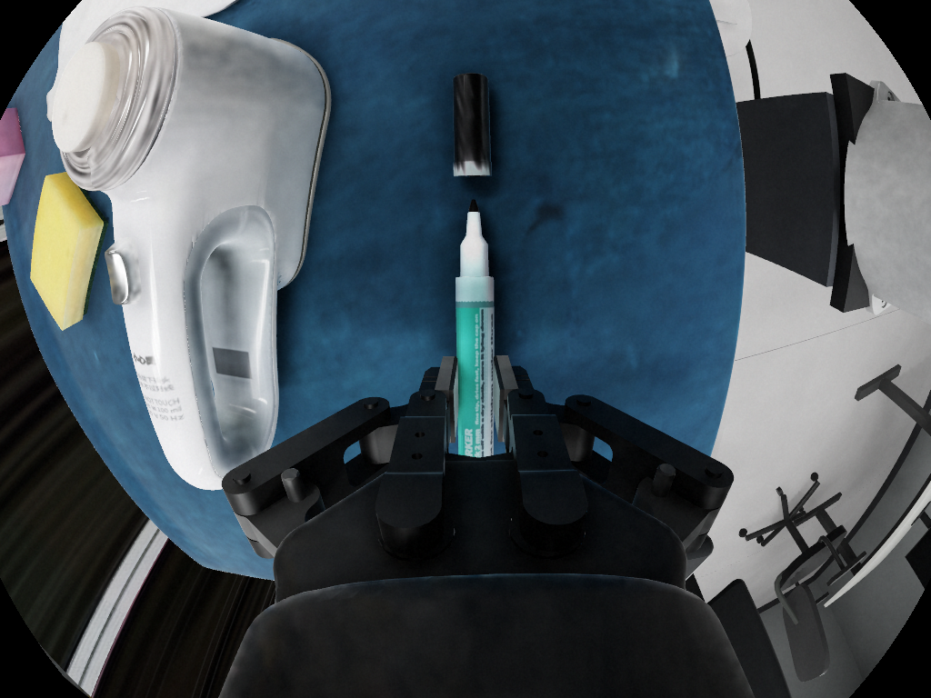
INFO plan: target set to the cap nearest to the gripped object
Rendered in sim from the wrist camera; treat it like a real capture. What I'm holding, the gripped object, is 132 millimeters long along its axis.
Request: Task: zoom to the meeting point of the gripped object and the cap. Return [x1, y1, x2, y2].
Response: [410, 160, 520, 270]
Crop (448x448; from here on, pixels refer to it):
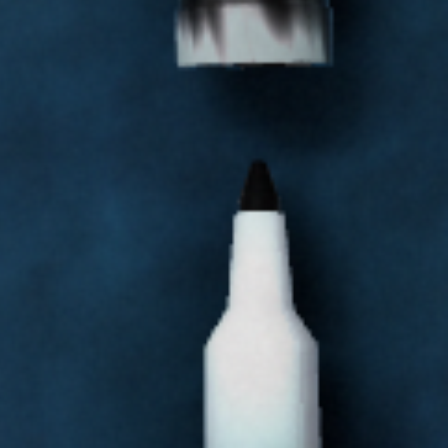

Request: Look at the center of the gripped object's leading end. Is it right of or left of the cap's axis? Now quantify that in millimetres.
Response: 0 mm

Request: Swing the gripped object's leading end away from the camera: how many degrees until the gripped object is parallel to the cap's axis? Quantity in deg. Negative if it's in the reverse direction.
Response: -18

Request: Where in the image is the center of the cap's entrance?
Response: [254, 65]

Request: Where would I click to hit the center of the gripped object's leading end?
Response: [258, 162]

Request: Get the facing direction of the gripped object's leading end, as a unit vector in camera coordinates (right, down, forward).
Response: [-0.01, -0.99, -0.15]

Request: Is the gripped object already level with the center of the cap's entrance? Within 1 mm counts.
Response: no

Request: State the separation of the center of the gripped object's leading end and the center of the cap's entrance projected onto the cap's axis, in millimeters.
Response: 10

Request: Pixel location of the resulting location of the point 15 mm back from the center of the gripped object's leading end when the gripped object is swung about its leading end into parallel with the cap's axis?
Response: [261, 299]

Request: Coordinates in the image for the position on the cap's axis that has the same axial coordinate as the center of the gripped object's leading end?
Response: [256, 163]

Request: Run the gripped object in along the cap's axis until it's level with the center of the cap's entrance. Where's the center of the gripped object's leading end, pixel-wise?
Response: [256, 65]

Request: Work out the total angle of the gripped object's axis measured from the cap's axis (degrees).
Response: 18

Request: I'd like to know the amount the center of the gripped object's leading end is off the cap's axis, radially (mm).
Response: 2
